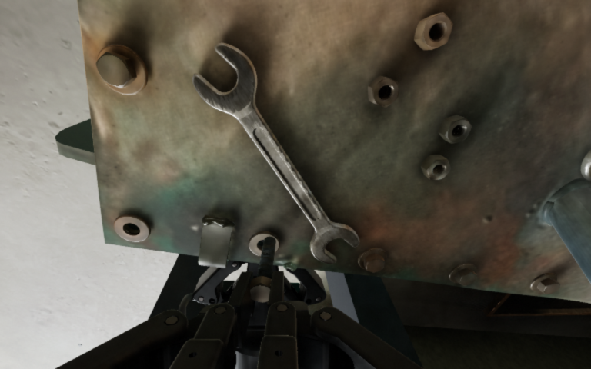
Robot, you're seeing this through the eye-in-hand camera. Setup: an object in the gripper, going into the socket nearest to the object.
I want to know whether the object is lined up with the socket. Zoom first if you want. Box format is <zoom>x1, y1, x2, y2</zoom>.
<zoom>210, 190, 310, 290</zoom>
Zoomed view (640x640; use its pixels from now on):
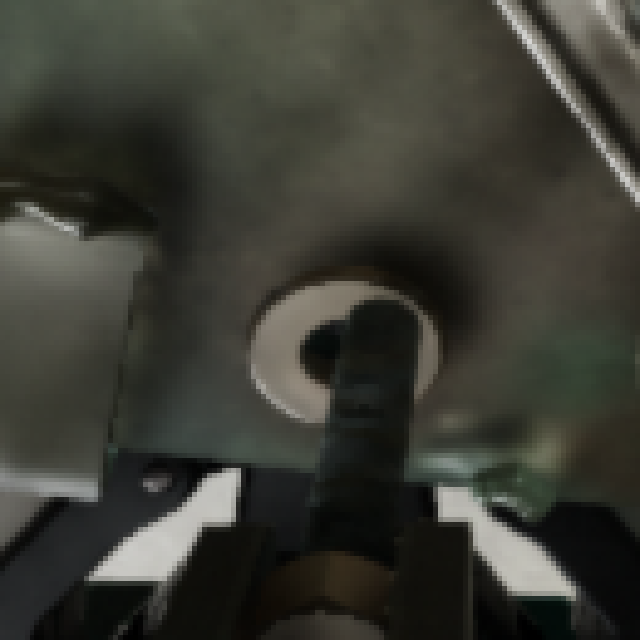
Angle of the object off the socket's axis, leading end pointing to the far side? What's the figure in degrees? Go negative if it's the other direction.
0
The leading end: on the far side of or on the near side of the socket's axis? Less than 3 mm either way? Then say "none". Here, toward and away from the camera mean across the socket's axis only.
near side
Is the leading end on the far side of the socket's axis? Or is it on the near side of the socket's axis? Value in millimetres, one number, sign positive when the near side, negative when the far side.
7.0
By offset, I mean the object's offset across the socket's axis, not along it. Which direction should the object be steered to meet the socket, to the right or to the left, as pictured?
It should be steered to the left.
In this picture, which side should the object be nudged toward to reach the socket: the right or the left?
It should be nudged toward the left.
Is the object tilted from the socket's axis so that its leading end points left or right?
right
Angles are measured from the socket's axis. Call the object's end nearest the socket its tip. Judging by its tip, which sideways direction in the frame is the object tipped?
Right
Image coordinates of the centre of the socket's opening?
(347, 355)
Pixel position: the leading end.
(384, 325)
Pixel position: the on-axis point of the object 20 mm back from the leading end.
(363, 451)
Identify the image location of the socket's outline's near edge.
(348, 317)
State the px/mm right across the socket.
8.5
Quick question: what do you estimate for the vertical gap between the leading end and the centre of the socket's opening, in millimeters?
2.7 mm
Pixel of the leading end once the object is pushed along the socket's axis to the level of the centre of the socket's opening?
(384, 309)
